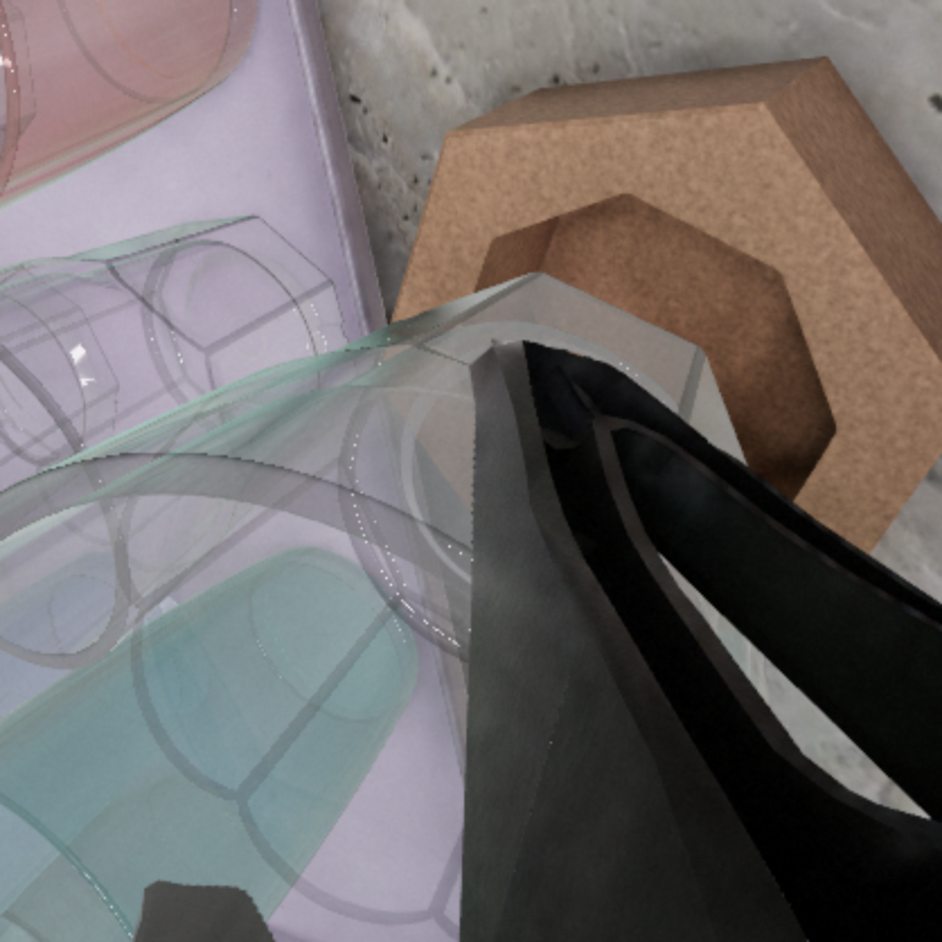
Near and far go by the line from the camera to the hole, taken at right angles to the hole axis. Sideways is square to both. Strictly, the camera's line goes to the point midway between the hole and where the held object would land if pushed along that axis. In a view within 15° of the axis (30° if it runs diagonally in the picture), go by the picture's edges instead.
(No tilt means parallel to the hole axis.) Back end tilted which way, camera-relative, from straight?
Toward the camera.

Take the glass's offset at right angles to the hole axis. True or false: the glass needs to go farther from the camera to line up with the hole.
True

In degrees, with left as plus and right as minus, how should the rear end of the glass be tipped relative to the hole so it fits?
+5°

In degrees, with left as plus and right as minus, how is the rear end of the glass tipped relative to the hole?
-5°
